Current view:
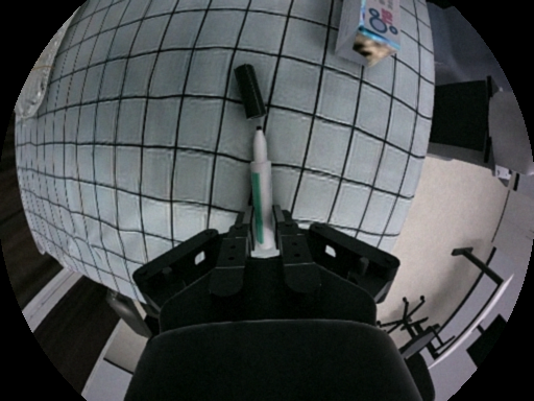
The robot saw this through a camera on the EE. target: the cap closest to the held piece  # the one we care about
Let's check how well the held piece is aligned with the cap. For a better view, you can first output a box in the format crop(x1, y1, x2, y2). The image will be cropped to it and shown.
crop(210, 80, 320, 190)
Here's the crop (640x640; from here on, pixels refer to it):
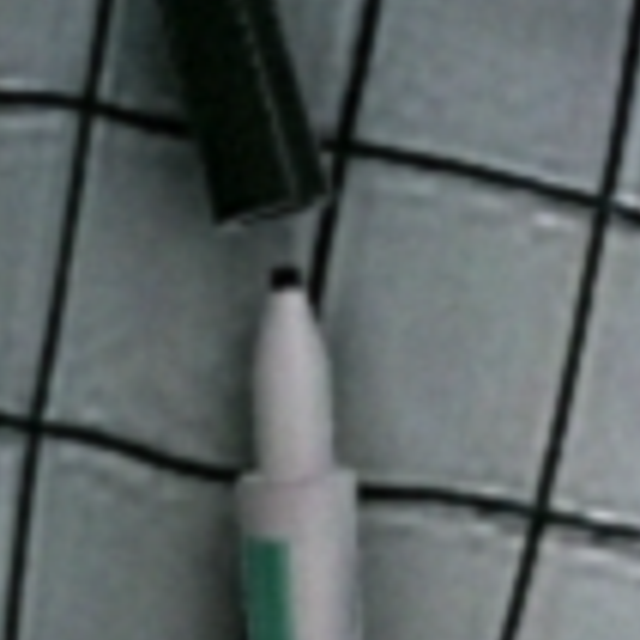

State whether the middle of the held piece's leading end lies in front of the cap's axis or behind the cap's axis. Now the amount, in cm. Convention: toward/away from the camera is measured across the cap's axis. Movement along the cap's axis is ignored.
Hard to tell from this view: probably between 2.2 cm in front and 0.6 cm behind. A closer look or another angle would help.

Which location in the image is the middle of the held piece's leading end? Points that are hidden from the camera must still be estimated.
(284, 266)

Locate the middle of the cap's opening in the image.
(275, 214)

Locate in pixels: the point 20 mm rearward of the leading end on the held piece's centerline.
(292, 419)

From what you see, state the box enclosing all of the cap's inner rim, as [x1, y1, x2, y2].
[236, 203, 313, 225]

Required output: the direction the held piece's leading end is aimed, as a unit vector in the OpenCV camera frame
[-0.05, -0.94, -0.34]
